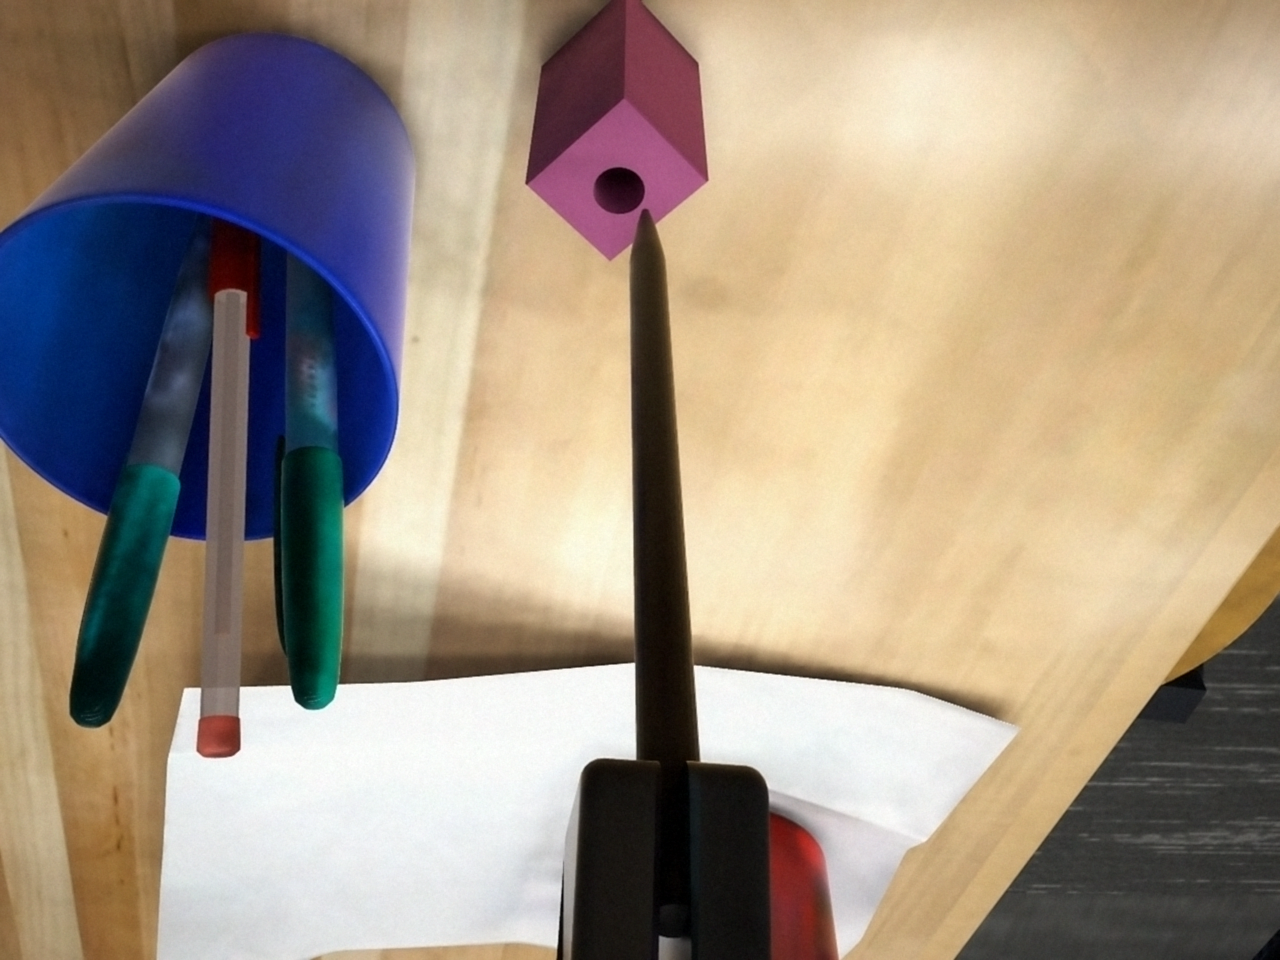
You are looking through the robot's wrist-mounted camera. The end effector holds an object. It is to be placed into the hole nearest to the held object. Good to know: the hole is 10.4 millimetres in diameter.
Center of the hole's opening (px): [619, 190]
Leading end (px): [645, 212]
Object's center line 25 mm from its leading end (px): [648, 272]
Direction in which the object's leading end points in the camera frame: [-0.01, -0.57, 0.82]
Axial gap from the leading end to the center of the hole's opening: 26 mm
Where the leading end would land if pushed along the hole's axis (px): [645, 147]

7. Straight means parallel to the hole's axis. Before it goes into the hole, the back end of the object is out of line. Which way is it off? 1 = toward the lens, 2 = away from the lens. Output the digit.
1

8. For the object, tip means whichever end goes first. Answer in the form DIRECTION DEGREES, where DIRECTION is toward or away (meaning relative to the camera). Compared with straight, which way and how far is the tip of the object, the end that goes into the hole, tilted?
away 7

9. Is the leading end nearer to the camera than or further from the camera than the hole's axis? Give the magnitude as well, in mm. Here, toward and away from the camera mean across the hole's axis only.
Nearer, 9 mm

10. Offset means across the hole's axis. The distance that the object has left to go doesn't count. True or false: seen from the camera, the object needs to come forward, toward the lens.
False

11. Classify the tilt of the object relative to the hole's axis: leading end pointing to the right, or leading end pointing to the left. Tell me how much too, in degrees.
Left, 1°

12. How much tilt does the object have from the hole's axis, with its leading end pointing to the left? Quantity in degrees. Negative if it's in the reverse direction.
1

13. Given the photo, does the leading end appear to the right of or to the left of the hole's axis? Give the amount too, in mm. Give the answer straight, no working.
Right, 5 mm
